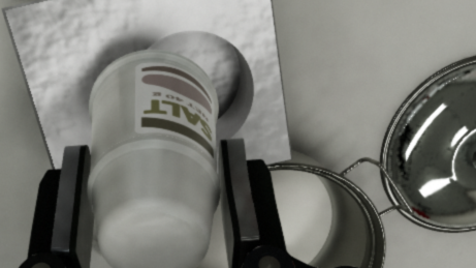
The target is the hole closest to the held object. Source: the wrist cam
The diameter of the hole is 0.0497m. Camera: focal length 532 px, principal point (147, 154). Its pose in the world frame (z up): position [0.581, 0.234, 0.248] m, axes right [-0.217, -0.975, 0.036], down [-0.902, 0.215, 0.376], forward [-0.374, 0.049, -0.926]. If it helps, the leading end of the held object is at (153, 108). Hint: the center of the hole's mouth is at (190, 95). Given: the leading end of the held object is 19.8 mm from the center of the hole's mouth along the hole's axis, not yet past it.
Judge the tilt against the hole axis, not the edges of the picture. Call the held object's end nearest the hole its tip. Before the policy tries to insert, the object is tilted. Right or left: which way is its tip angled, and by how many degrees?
Right, 7 degrees

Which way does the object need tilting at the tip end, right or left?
Left

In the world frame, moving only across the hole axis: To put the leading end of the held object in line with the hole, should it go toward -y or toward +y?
-y

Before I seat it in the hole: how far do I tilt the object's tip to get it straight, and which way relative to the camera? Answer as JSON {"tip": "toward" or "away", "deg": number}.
{"tip": "away", "deg": 12}

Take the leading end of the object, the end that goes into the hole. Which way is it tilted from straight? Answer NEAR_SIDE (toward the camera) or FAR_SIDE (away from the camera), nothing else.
NEAR_SIDE

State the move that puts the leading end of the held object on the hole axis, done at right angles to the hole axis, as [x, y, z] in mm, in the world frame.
[-4.1, -15.0, 0.0]

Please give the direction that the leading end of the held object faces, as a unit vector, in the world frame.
[0.21, -0.10, -0.97]

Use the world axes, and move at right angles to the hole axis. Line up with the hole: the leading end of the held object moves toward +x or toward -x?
-x

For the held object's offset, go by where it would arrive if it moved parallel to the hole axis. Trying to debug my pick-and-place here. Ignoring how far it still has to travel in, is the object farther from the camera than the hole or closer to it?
Closer

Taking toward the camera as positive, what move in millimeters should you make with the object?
-5.1 mm

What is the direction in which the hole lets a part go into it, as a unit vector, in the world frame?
[0.00, 0.00, -1.00]
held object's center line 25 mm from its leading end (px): (152, 148)
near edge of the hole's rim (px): (174, 33)
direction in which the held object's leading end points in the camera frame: [0.02, -0.57, 0.82]
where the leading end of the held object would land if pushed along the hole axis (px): (151, 93)
